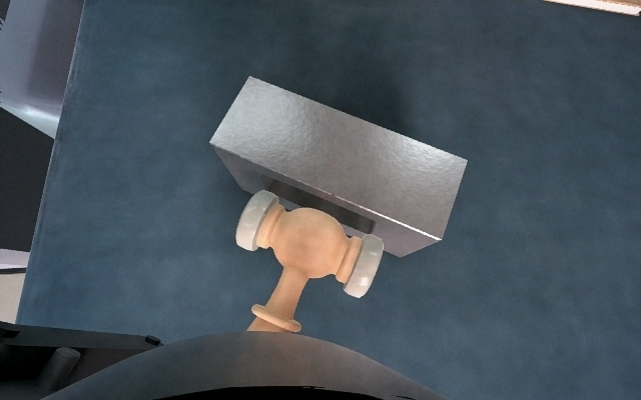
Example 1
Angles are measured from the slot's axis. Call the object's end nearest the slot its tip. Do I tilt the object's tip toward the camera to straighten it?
Yes.

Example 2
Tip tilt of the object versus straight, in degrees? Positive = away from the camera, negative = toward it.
+2.7°

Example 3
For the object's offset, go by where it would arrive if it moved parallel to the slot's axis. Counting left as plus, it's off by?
-4 mm

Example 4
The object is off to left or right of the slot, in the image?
Right

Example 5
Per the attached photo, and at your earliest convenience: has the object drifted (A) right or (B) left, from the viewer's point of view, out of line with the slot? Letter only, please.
A

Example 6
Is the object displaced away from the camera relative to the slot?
No

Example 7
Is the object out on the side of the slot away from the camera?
No

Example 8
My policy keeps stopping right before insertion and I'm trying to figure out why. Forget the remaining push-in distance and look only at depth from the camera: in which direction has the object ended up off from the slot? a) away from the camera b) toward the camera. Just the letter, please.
b
